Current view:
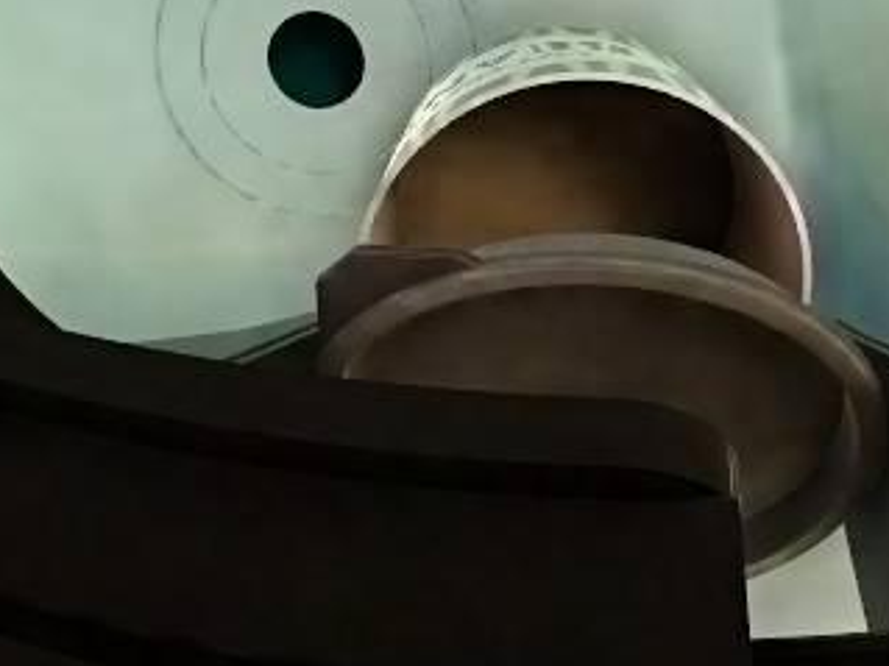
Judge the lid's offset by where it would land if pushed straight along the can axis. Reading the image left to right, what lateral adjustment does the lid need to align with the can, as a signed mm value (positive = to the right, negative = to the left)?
+1.5 mm
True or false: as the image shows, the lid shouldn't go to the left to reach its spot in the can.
True
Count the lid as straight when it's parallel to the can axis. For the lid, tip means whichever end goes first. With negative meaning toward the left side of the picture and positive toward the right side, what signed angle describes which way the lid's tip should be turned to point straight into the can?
-10°
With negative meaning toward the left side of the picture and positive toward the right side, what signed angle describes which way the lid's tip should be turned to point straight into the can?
-10°
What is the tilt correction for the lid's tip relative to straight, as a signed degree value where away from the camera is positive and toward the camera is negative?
+23°
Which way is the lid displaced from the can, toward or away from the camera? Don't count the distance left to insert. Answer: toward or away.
away
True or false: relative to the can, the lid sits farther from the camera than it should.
True
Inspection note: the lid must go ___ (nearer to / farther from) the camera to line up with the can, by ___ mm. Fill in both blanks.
Nearer to, 7.4 mm
